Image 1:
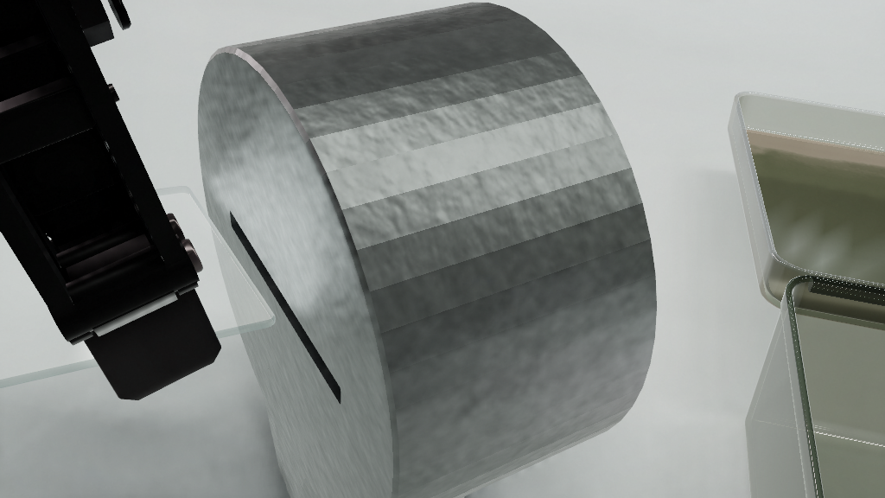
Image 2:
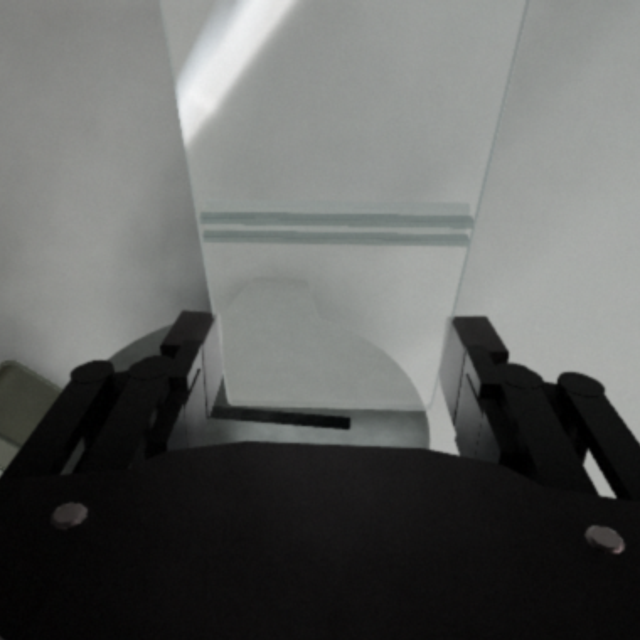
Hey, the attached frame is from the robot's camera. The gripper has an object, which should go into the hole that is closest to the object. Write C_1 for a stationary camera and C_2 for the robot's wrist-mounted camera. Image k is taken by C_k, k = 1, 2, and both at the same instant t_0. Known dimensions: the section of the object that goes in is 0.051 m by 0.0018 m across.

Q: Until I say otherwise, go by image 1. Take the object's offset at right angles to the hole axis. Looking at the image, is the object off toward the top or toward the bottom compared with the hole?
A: It's off toward the top of the image.
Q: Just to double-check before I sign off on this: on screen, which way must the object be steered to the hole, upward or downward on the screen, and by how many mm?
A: Downward, 12.1 mm
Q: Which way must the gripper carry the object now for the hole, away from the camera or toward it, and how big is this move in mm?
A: Toward the camera, 17.4 mm.
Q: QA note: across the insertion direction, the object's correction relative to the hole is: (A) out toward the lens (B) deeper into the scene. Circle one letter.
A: A
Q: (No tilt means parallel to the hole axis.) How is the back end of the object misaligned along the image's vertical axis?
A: Tilted up
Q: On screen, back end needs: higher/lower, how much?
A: Lower, 5°
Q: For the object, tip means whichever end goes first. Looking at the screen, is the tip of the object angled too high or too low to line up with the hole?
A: Too low
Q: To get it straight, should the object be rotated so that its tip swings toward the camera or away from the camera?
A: Toward the camera
